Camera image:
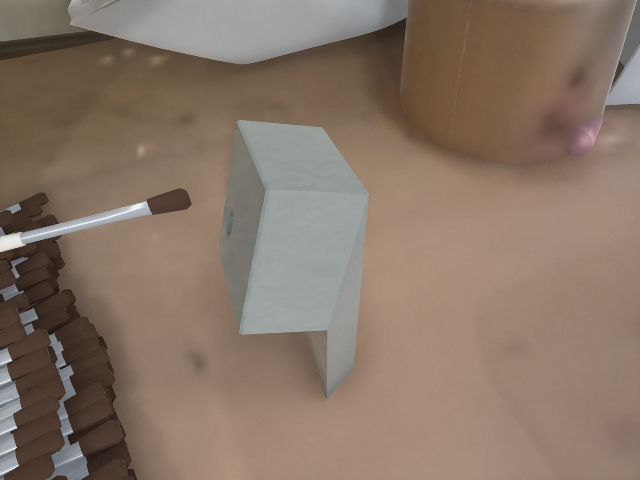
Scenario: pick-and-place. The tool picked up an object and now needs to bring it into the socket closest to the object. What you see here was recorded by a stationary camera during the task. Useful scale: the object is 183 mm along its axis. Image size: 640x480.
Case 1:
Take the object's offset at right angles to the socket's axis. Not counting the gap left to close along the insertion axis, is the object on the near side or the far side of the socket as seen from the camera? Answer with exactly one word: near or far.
far

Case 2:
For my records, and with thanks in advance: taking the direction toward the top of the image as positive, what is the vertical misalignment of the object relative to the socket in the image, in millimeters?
+6 mm

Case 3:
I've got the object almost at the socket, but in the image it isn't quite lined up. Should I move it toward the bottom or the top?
bottom

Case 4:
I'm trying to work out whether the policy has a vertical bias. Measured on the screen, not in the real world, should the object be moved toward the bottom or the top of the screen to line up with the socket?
Bottom

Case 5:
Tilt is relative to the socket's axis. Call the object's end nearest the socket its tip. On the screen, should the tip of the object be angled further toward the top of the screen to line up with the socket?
No

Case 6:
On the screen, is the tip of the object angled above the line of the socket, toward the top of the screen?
Yes

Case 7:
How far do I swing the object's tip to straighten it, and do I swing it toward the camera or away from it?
14°, away from the camera
